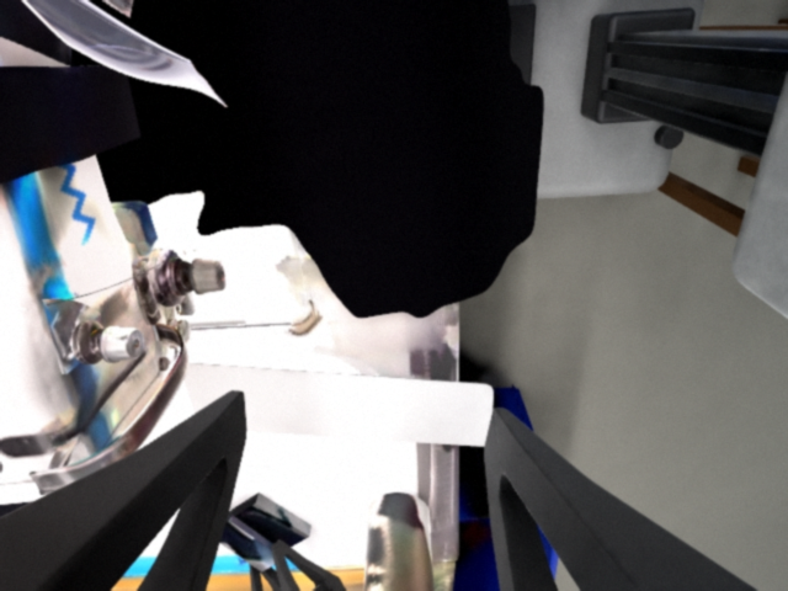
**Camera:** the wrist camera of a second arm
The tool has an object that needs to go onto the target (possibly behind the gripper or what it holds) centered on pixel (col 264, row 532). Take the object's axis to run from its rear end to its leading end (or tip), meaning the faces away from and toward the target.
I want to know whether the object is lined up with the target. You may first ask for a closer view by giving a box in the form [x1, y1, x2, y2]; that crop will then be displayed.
[140, 381, 350, 591]
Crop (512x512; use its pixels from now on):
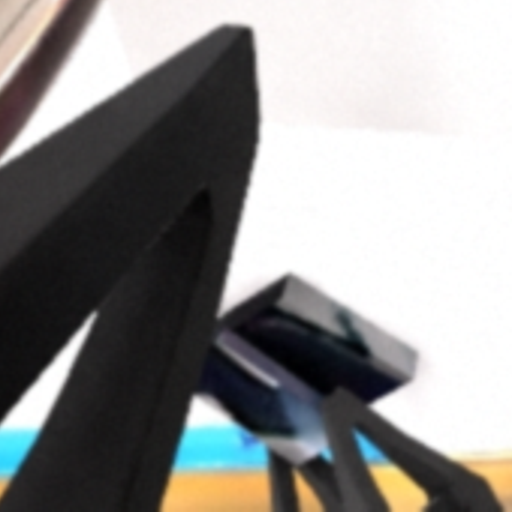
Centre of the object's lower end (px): (264, 389)
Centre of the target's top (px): (302, 369)
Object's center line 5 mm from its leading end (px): (260, 399)
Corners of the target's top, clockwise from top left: (190, 357), (276, 295), (413, 380), (326, 436)
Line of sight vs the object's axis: 54°
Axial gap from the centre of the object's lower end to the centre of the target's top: 16.7 mm
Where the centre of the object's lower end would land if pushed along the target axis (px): (274, 354)
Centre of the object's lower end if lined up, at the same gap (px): (293, 404)
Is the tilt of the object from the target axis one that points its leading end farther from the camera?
Yes
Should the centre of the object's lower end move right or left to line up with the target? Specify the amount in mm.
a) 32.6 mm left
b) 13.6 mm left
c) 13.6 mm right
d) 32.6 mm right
c
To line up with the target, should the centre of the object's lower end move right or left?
Right
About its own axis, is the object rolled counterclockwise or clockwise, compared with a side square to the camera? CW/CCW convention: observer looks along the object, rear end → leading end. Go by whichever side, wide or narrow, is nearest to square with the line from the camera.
Clockwise
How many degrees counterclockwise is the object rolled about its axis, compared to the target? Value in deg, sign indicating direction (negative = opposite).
1
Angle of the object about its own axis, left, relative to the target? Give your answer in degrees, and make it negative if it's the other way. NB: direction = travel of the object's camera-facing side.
1
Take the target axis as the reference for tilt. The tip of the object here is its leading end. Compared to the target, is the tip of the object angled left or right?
Right.
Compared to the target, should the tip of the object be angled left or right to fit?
Left.
